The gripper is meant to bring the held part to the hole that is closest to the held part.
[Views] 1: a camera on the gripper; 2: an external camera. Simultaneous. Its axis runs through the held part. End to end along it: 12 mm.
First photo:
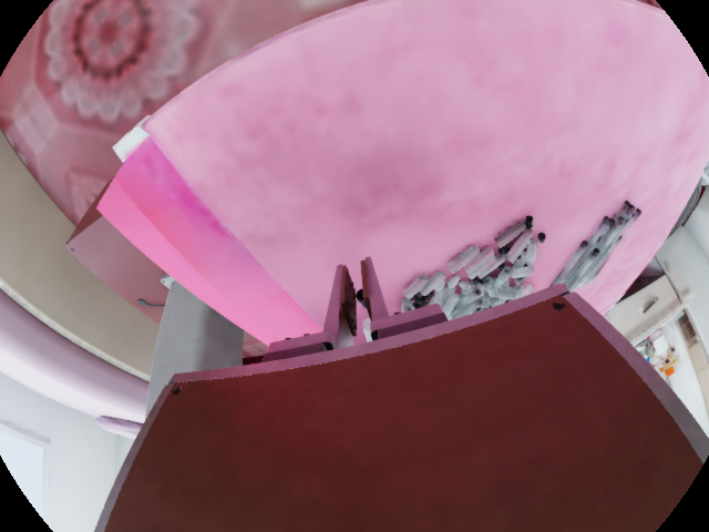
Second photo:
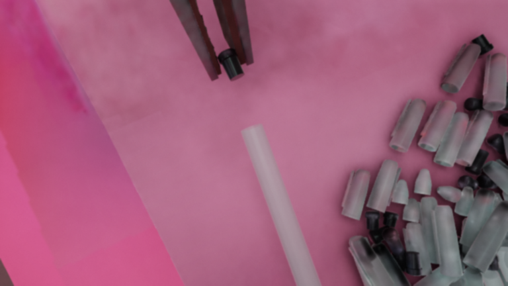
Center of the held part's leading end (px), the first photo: (366, 303)
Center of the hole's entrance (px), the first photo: (368, 324)
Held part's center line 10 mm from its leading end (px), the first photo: (363, 295)
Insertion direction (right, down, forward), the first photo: [0.17, 0.63, 0.76]
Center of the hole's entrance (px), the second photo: (251, 127)
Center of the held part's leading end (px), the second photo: (237, 77)
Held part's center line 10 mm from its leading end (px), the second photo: (227, 56)
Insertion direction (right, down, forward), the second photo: [0.34, 0.94, -0.07]
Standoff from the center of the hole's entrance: 23 mm
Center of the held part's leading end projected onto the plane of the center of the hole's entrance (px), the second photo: (255, 127)
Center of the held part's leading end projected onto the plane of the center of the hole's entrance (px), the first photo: (371, 319)
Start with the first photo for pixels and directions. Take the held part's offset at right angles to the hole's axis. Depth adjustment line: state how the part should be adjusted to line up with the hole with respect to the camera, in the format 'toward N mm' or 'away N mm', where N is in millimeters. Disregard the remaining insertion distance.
toward 3 mm
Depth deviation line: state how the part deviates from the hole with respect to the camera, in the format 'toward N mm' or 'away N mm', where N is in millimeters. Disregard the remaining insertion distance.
away 3 mm
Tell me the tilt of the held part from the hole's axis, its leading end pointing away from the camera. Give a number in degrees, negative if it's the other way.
+3
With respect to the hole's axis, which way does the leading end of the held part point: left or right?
Right
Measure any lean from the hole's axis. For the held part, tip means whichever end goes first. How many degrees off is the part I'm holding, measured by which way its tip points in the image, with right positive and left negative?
6°
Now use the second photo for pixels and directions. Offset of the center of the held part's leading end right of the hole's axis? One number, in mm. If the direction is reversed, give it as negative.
+2
